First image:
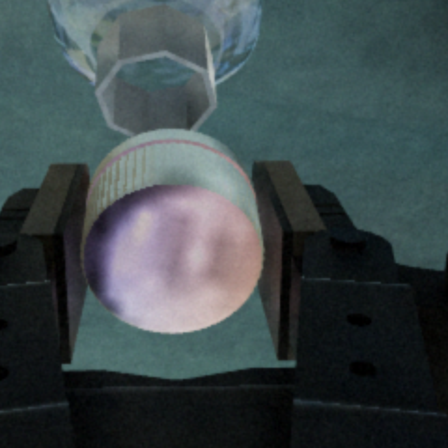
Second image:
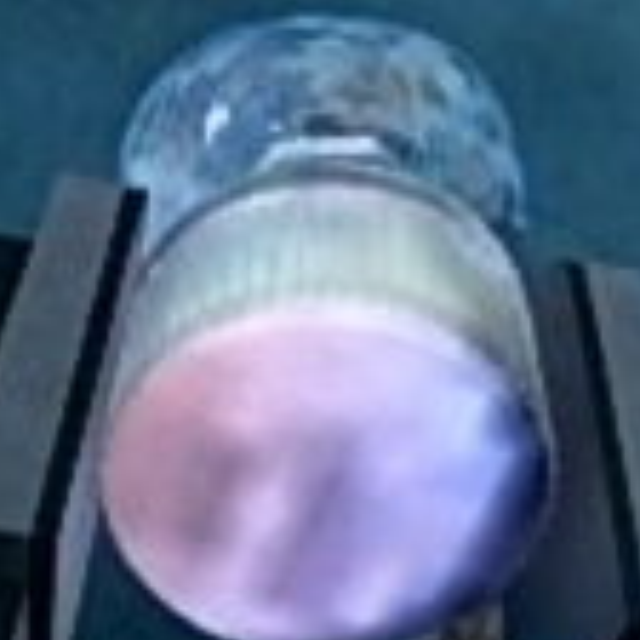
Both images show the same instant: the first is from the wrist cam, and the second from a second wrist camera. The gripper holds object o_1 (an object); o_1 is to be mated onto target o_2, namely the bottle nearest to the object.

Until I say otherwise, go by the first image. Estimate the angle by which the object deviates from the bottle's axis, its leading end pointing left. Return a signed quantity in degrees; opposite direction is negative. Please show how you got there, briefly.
Leading end at (171, 204)
20 mm back along its center line: (172, 263)
If it were straight, that would be at (174, 289)
The difference has a component of 1.2 px left
At about 5.8 px/mm, that's 1.2 / 5.8 = 0.2 mm
Its rear end leans asin(0.2 / 20) = 1° that way, so its leading end points right
Final answer: -1

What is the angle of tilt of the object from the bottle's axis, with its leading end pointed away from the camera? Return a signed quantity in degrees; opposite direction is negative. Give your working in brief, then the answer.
Leading end at (171, 204)
20 mm back along its center line: (172, 263)
If it were straight, that would be at (174, 289)
The difference has a component of 21.8 px towards the camera
At about 3.5 px/mm, that's 21.8 / 3.5 = 6.2 mm
Its rear end leans asin(6.2 / 20) = 18° that way, so its leading end points away from the camera
Final answer: 18
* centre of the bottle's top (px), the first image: (156, 99)
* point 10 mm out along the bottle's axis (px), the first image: (157, 130)
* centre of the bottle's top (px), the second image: (337, 277)
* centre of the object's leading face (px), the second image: (327, 345)
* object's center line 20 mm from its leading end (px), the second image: (327, 502)
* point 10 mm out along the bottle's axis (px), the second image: (343, 297)
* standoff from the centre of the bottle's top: 30.8 mm
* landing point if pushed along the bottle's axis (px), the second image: (312, 271)
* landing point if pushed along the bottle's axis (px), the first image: (168, 99)

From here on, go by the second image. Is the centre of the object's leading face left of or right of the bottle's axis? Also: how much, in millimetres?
left, 2.5 mm
